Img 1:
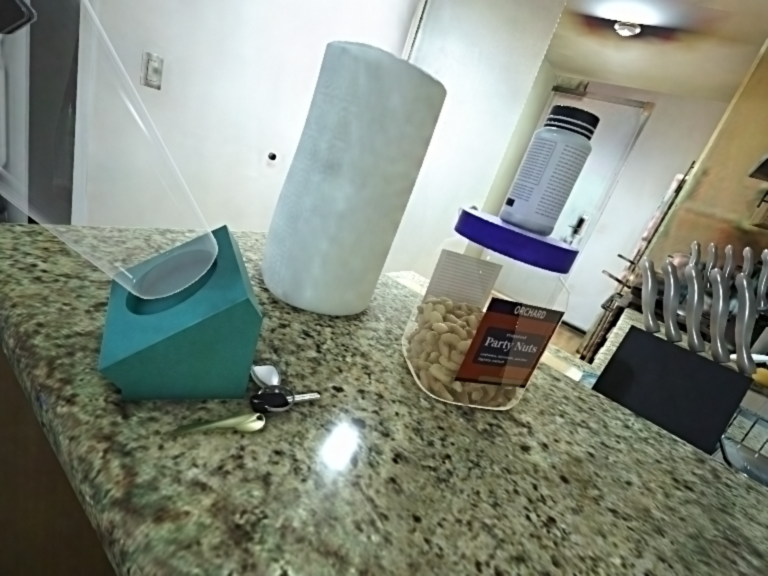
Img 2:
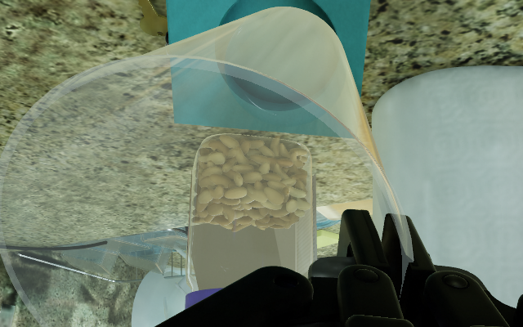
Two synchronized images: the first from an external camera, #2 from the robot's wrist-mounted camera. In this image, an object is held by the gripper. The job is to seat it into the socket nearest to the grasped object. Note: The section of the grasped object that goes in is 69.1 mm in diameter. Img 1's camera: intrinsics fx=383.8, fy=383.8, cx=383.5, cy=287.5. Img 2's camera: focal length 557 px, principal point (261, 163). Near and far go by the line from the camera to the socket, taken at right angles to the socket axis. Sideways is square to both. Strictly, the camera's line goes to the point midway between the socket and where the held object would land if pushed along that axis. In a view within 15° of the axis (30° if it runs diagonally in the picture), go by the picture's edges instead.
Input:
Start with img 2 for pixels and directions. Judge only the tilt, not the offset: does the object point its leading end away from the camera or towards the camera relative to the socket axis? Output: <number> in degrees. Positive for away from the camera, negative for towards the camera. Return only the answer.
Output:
1

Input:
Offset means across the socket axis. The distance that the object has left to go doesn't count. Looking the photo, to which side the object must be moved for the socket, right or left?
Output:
Left

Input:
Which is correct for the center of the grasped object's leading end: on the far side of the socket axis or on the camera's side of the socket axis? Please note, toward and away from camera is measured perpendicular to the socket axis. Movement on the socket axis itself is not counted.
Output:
Far side
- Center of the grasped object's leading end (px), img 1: (178, 269)
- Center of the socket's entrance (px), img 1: (172, 279)
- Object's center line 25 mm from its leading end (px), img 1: (156, 243)
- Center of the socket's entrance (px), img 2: (275, 52)
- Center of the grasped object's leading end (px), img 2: (285, 66)
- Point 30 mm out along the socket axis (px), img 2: (266, 70)
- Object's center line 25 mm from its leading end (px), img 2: (279, 80)
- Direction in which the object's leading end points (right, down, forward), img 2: [0.17, -0.44, 0.88]
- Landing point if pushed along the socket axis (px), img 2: (286, 64)
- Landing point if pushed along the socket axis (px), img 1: (180, 271)
